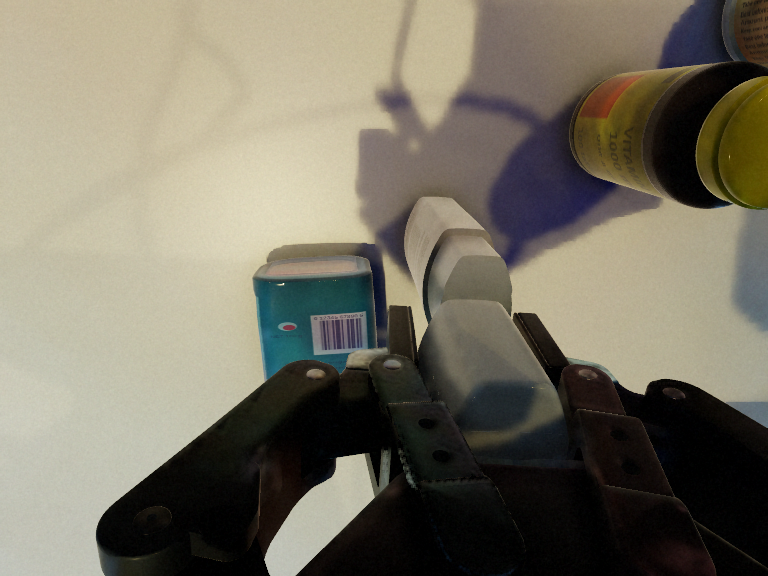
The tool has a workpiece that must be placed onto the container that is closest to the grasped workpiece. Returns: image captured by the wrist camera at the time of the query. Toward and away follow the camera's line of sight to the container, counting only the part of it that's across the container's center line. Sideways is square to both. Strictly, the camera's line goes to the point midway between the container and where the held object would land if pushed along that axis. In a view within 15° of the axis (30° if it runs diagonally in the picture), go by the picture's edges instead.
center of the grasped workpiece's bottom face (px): (463, 370)
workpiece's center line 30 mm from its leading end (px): (487, 436)
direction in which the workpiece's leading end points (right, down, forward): [-0.04, -0.36, 0.93]
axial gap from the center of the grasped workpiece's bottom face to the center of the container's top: 26 mm
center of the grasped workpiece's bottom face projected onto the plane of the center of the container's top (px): (448, 333)
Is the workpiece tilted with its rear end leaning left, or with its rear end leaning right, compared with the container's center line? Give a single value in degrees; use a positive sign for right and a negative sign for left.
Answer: -1
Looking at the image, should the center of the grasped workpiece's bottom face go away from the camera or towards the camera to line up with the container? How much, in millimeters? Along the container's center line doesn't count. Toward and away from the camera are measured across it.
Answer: towards, 3 mm
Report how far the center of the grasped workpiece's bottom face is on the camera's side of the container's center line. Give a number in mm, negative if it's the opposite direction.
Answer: -3
